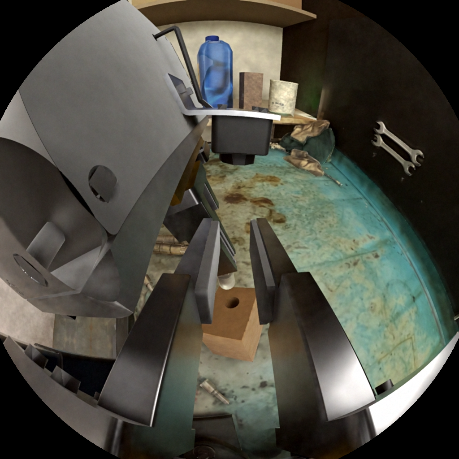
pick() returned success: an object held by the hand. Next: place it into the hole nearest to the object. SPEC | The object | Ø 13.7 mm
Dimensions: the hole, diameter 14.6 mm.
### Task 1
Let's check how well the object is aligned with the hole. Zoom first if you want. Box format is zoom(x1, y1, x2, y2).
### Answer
zoom(190, 240, 290, 340)
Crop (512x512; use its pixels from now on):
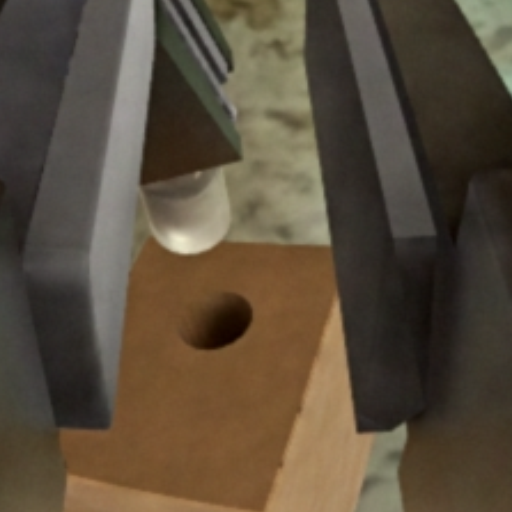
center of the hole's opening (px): (214, 320)
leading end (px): (190, 219)
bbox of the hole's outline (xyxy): [177, 291, 252, 350]
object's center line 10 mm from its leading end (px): (182, 189)
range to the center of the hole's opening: 17.3 cm
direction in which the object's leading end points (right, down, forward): [0.12, 0.74, 0.66]
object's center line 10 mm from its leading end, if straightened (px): (174, 177)
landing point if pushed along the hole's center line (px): (227, 311)
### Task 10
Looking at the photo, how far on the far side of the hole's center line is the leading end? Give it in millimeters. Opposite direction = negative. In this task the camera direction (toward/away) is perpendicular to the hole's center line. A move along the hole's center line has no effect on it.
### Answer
1
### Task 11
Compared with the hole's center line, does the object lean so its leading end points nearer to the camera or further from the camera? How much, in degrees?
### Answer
18° further
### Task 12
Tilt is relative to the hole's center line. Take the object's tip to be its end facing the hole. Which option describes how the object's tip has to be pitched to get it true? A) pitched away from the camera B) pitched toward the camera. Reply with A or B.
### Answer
B
